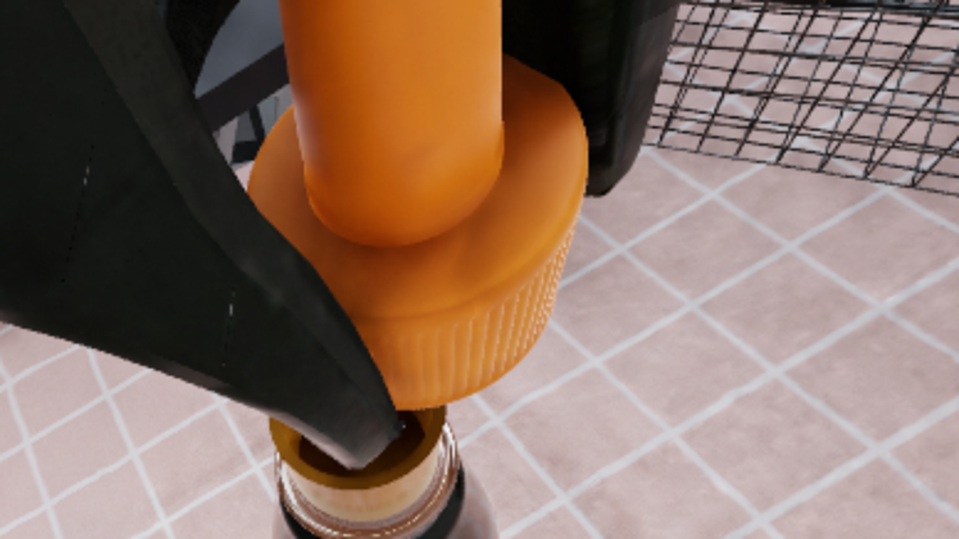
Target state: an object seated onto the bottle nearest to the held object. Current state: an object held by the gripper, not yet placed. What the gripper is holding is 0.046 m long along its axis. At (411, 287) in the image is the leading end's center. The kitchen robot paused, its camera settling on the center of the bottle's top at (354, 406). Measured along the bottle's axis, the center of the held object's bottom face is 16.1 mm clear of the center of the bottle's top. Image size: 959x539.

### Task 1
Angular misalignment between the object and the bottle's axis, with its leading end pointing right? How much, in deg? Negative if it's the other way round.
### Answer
4
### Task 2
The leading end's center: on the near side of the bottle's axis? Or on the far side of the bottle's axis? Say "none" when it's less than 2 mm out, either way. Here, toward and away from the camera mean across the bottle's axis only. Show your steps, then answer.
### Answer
Leading end at (411, 287), bottle at (354, 406)
Gap along the axis ≈ 16.1 mm
Pushed straight on, it lands at (412, 360)
Its miss has a component of 39.0 px to the far side
Scale that way ≈ 6.03 px/mm
Offset = 39.0 / 6.03 = 6.5 mm
Final answer: Far side
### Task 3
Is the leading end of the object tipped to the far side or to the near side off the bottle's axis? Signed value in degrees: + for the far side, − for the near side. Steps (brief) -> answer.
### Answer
If it were straight, the object would be seen about 39° from end-on
It's seen about 31° from end-on
Its tail end leans 39 - 31 = 8° to the near side, so its leading end points to the far side
Final answer: 8
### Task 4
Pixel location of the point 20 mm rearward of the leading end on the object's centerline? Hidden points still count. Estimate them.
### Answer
(396, 165)
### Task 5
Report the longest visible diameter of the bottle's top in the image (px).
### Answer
179
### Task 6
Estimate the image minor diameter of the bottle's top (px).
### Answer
156
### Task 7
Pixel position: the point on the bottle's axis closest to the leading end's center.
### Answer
(340, 342)
